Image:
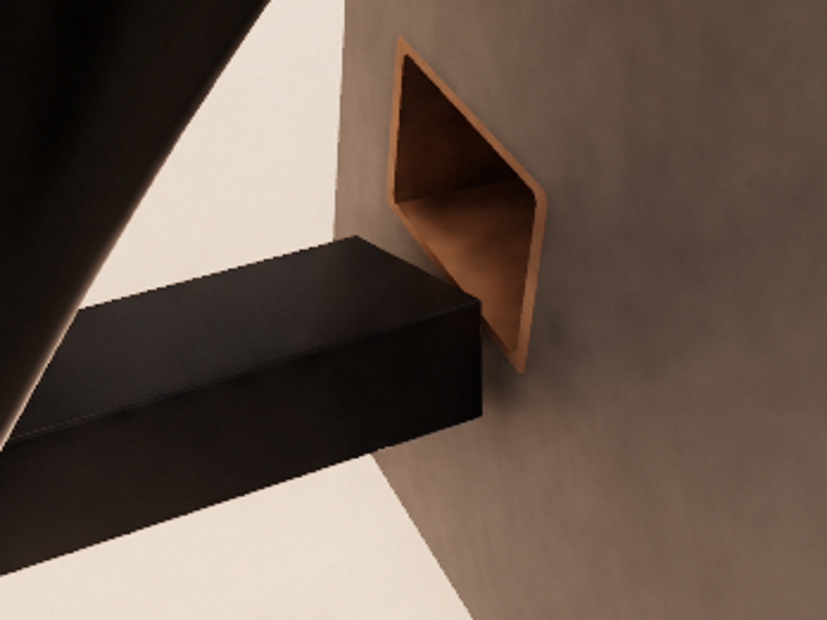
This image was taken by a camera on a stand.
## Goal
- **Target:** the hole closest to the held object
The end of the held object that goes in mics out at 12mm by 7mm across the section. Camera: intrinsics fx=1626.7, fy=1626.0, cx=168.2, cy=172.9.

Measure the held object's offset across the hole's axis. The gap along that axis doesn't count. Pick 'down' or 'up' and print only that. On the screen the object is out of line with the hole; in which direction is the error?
down
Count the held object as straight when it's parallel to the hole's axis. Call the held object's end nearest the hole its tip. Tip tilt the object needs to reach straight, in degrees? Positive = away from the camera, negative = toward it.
-10.0°
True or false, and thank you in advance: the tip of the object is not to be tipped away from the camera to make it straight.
True
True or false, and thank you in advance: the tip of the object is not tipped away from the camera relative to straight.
False
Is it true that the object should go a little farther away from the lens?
No
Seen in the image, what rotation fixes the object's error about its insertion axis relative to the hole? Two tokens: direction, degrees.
clockwise 14.8
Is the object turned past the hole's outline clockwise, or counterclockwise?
counterclockwise
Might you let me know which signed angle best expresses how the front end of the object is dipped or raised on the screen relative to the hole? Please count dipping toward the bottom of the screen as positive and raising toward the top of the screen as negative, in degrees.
-2.9°
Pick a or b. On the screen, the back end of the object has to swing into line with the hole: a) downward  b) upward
b
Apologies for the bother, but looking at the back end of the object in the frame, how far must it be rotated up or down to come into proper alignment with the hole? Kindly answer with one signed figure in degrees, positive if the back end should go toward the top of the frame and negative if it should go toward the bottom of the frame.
+2.9°
